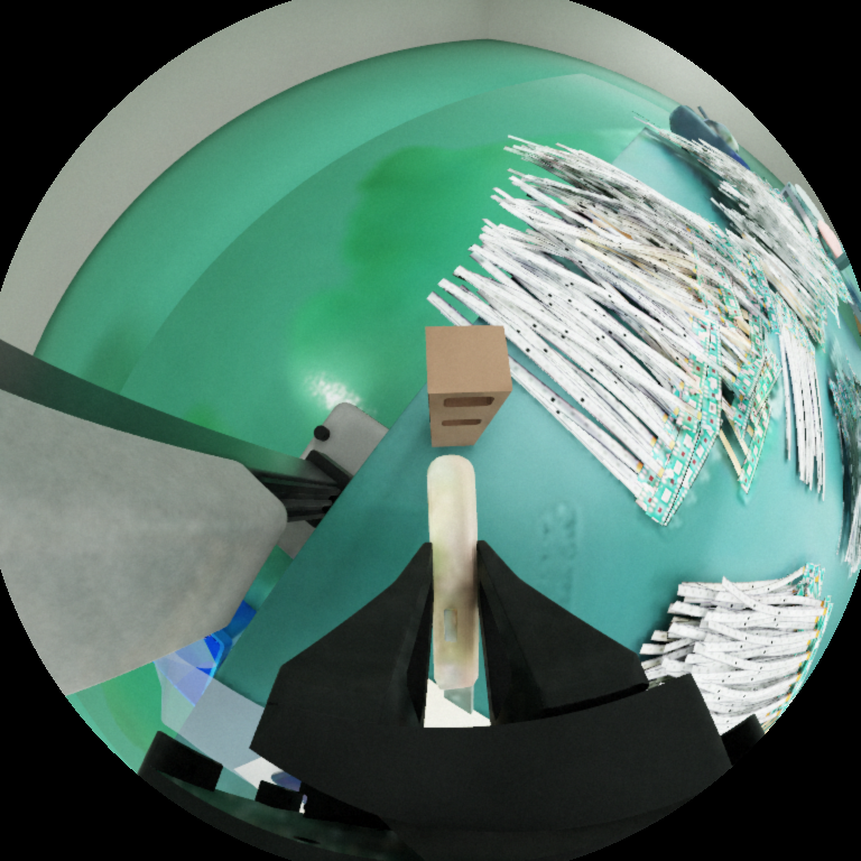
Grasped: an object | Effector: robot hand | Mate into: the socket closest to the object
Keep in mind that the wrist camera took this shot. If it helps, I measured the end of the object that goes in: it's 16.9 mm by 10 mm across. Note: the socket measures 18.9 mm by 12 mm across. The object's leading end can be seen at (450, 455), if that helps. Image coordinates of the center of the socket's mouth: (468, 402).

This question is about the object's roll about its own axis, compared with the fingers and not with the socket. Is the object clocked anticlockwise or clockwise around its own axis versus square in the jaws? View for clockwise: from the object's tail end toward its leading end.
Anticlockwise
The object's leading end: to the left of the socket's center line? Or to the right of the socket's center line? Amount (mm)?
Left, 8.0 mm
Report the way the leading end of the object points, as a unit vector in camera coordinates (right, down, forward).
[-0.03, -0.98, 0.21]
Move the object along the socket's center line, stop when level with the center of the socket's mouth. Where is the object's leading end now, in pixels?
(447, 406)
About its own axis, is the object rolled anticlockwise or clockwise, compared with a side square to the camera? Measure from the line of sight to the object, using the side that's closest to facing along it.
Anticlockwise
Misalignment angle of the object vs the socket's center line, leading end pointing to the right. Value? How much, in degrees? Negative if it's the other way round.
0
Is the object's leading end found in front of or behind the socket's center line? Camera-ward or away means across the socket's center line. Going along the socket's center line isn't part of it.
Behind
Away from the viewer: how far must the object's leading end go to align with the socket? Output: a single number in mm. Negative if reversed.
-3.4
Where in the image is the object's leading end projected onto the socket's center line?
(471, 453)
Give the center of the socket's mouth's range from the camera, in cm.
11.8 cm
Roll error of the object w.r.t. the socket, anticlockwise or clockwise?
Anticlockwise
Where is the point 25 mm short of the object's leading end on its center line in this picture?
(452, 522)
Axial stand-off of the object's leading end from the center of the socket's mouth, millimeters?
19.4 mm
